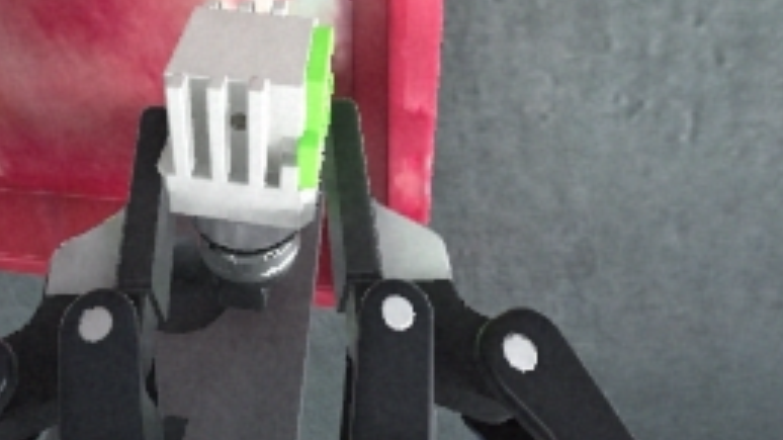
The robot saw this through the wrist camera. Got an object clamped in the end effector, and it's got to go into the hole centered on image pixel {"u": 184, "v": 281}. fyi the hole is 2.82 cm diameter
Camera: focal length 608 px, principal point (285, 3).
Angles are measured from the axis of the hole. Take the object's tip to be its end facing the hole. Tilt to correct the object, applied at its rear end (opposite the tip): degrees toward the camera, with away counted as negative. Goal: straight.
2°

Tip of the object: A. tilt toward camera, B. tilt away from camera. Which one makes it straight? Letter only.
B

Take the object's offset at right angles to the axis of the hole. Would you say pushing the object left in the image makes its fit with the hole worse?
No

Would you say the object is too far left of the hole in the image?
No

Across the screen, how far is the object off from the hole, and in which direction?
17.0 mm to the right

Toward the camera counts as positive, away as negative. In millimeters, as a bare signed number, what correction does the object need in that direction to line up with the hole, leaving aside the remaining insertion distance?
-9.0

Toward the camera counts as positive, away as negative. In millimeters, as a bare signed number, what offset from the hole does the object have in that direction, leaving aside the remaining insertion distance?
9.0
